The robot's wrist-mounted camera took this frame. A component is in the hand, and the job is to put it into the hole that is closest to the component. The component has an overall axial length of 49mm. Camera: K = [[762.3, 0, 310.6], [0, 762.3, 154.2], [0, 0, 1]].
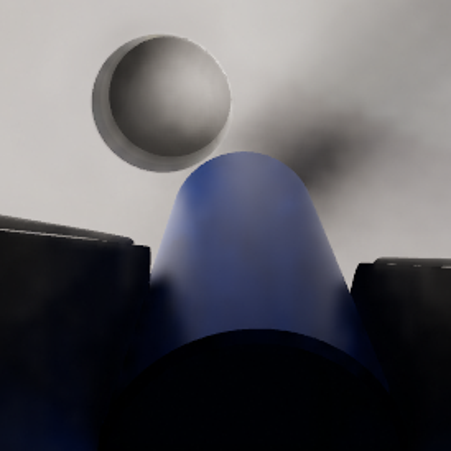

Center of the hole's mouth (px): [162, 104]
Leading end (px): [243, 220]
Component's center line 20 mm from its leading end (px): [245, 281]
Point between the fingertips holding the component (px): [238, 304]
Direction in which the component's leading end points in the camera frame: [-0.10, -0.18, 0.98]
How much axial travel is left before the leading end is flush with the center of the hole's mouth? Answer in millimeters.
Hard to tell from nearly end-on: about 7 to 18 mm. A side view would settle it.
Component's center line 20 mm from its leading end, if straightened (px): [247, 273]
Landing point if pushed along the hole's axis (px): [241, 200]
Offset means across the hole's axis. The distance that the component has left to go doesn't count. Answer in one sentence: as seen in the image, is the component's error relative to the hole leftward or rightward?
Its error is rightward.
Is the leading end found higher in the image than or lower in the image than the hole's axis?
Lower
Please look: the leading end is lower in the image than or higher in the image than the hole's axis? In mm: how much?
12.2 mm lower
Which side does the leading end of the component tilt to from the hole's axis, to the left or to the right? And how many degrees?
0°
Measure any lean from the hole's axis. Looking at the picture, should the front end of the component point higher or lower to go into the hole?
lower
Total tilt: 2°
